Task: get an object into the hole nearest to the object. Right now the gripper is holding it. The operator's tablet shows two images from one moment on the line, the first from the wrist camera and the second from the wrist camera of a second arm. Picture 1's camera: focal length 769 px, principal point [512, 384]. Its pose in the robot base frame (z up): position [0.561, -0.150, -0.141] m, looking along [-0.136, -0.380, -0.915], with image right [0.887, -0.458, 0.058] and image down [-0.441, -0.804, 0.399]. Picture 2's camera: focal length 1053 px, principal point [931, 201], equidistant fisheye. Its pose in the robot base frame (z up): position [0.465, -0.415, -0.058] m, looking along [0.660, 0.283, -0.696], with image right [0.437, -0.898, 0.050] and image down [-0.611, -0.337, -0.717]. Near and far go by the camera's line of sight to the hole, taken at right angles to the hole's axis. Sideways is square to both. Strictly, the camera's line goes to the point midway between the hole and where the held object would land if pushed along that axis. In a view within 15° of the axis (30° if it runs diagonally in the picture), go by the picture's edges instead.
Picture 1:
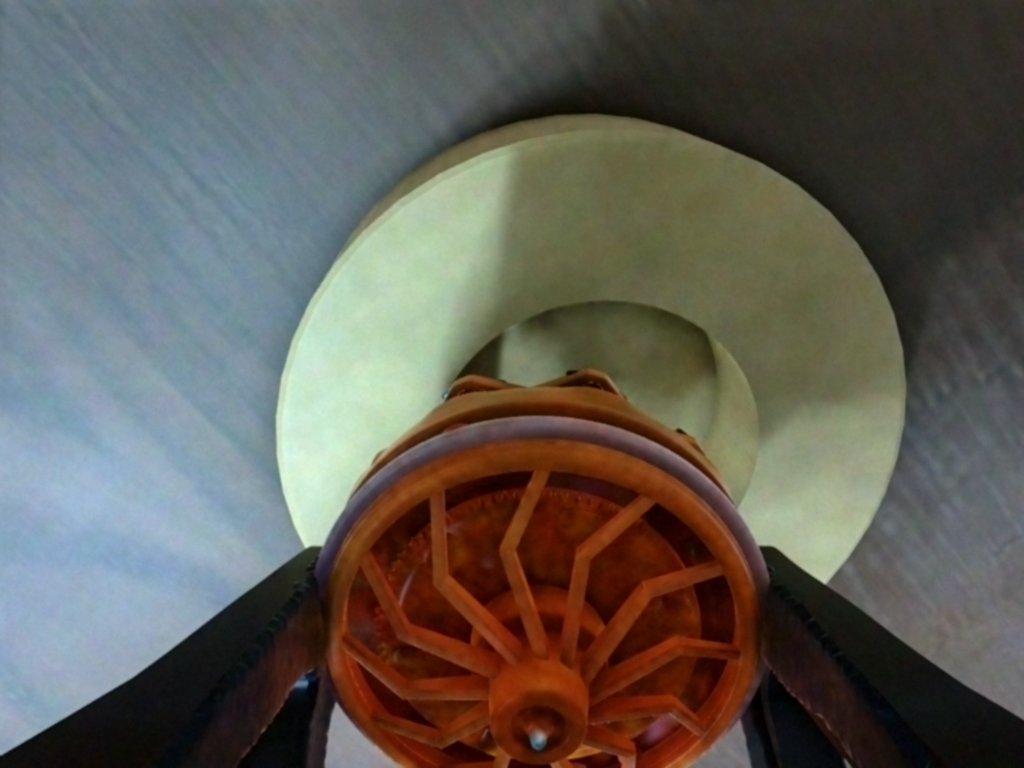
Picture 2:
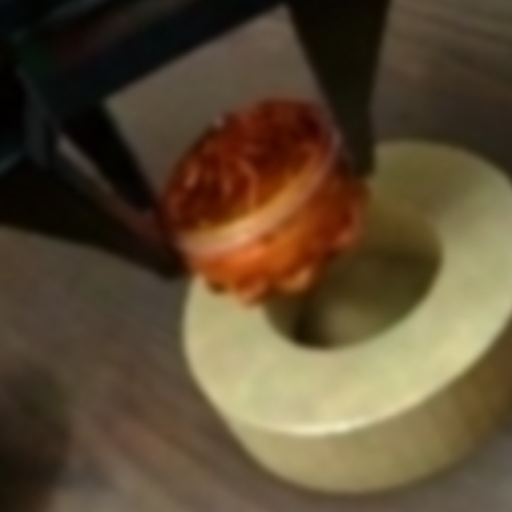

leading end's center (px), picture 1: [539, 532]
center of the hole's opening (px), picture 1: [596, 458]
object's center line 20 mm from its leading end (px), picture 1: [539, 624]
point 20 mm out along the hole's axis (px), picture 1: [618, 528]
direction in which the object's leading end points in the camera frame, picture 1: [0.04, -0.34, 0.94]
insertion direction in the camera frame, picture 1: [-0.06, -0.40, 0.92]
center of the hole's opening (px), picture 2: [350, 269]
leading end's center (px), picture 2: [286, 232]
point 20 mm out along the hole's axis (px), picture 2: [325, 215]
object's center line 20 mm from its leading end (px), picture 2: [250, 174]
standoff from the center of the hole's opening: 20.2 mm
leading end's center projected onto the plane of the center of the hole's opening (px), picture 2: [313, 286]
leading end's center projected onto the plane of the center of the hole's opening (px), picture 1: [528, 461]
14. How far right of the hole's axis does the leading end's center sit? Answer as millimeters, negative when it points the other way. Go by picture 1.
-10.8
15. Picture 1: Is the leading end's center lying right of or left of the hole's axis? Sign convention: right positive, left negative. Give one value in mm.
-10.8
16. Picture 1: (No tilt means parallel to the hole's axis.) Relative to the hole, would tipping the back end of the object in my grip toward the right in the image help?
Yes
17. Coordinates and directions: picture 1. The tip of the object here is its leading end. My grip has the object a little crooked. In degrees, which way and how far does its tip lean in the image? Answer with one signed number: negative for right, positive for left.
-4.5°
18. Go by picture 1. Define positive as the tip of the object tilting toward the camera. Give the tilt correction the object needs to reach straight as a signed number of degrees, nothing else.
4.7
